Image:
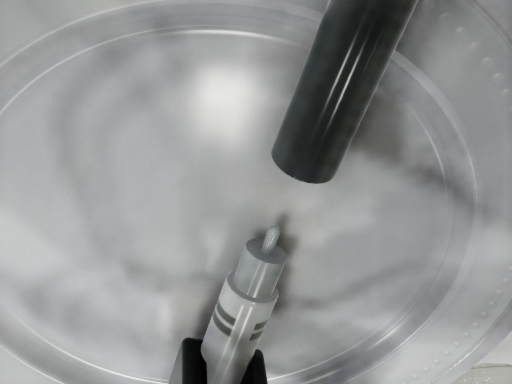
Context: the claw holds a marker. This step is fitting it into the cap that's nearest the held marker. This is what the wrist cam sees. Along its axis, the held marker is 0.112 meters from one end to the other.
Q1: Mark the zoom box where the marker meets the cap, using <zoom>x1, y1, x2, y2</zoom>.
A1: <zoom>180, 70, 470, 360</zoom>
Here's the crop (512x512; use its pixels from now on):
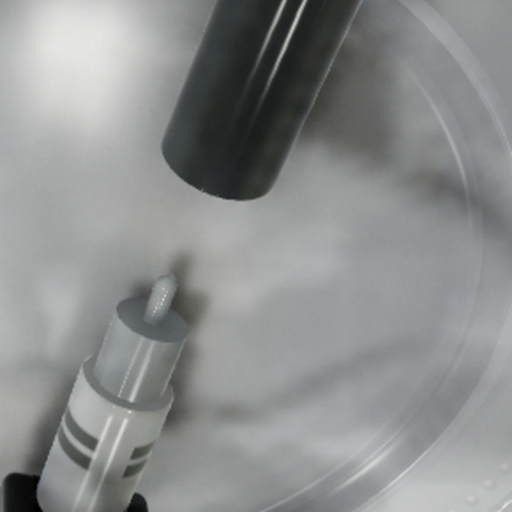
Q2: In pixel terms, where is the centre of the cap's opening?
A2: (218, 160)
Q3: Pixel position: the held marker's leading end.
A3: (169, 275)
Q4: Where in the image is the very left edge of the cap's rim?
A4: (164, 137)
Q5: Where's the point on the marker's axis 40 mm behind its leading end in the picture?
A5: (88, 481)
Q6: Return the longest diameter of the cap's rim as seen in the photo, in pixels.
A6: 117 px
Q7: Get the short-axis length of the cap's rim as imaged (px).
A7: 65 px
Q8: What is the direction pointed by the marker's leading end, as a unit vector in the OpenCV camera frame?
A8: [0.31, -0.86, -0.41]
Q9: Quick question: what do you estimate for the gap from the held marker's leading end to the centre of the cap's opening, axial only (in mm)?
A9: 25.6 mm
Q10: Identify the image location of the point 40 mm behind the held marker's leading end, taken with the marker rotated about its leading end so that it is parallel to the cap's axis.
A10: (99, 437)
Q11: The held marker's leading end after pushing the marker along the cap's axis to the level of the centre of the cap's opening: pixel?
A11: (229, 137)
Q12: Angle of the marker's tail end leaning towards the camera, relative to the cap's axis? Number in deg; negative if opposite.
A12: 15
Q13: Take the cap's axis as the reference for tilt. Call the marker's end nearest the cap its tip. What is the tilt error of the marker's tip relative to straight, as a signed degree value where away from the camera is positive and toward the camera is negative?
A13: +15°
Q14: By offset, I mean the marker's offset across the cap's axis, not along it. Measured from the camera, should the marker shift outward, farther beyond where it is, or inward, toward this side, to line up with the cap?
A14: Inward
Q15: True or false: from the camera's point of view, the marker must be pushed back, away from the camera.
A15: False
